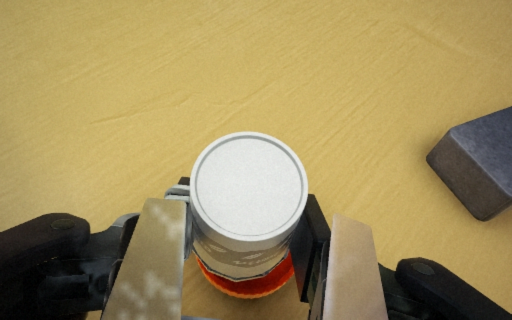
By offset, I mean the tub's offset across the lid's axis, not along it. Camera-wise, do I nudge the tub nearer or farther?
farther

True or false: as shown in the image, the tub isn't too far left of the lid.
False

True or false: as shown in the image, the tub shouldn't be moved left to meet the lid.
True

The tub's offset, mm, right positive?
-5 mm

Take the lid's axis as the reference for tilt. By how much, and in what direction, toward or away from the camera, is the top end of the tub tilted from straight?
8° toward the camera

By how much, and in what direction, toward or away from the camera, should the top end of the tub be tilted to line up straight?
8° away from the camera
